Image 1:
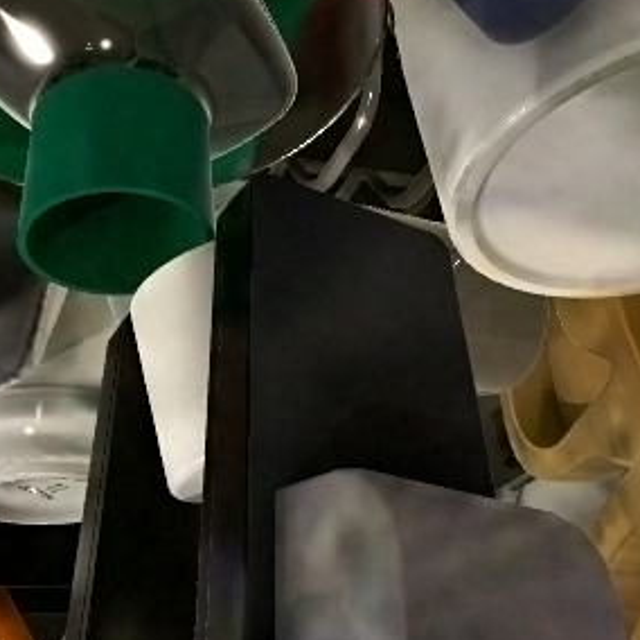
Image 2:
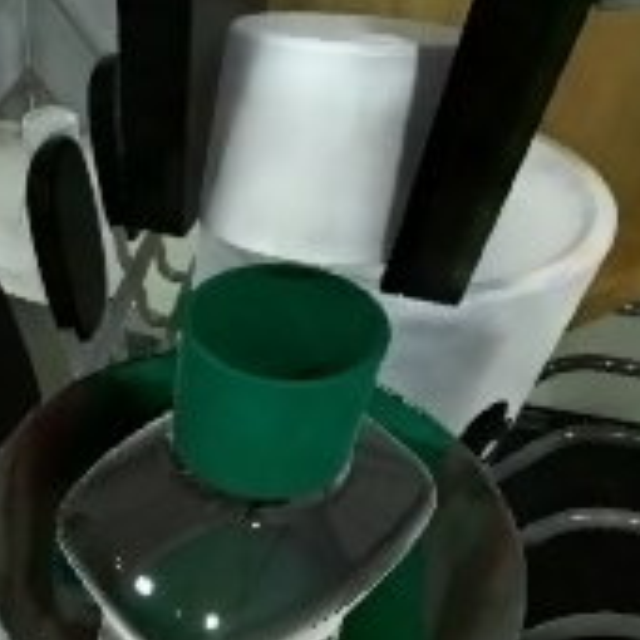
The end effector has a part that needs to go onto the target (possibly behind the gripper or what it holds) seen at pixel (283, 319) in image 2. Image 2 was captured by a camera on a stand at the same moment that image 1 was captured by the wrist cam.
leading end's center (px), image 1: (240, 284)
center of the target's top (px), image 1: (117, 246)
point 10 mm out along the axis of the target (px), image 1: (113, 337)
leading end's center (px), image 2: (307, 225)
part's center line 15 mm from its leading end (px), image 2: (346, 65)
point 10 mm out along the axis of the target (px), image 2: (303, 226)
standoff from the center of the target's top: 2.7 mm
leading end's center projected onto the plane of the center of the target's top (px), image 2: (302, 248)
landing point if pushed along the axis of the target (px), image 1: (238, 261)

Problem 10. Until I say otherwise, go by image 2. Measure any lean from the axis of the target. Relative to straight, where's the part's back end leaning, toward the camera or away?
It's leaning away from the camera.

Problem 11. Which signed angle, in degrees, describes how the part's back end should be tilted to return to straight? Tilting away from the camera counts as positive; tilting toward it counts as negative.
-13°

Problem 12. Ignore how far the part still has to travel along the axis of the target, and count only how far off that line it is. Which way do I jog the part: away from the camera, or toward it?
toward

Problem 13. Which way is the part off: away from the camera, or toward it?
away

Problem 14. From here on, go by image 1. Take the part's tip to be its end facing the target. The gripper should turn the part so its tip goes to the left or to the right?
So the tip goes to the right.

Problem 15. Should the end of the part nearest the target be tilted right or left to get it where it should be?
right

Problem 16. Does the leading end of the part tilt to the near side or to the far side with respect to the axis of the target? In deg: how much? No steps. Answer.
near side, 5 degrees

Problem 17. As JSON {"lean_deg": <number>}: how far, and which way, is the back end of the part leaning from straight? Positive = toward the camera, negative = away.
{"lean_deg": -5}
